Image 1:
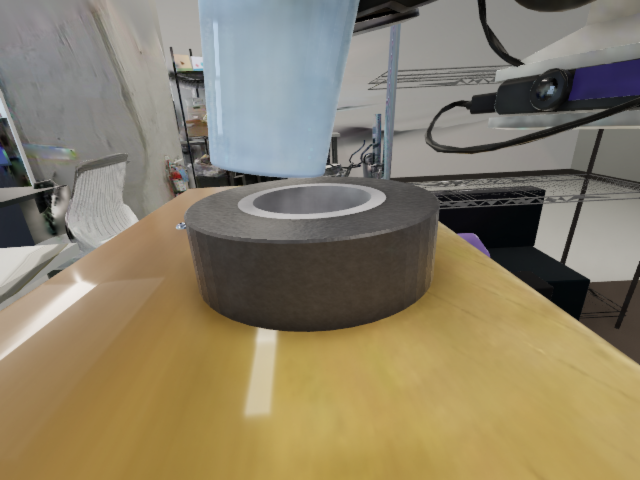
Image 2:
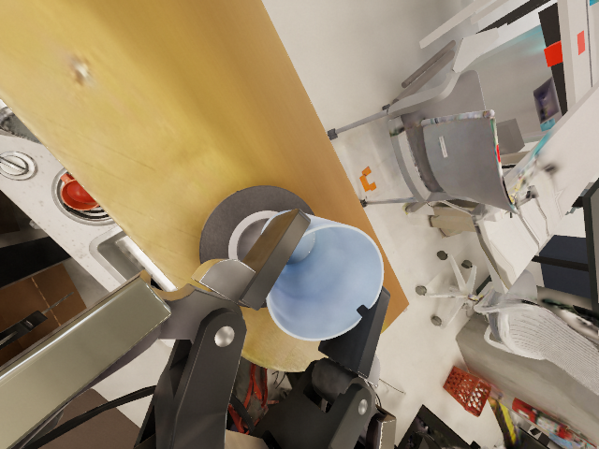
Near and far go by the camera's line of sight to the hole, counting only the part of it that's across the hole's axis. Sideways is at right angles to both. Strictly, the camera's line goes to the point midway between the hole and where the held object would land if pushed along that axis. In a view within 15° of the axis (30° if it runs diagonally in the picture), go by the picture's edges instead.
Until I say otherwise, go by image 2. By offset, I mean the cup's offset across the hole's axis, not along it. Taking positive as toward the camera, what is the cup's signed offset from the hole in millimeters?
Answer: -6 mm

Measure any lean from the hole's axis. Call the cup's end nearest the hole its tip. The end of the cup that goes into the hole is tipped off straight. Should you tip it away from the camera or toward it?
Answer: toward

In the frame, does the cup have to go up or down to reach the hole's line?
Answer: It has to go down in the frame.

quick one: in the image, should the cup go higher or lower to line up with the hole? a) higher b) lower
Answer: b

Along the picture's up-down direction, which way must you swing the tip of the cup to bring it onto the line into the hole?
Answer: Downward

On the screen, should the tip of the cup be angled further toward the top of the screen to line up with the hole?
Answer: No

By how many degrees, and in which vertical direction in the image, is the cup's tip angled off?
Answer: 9° up
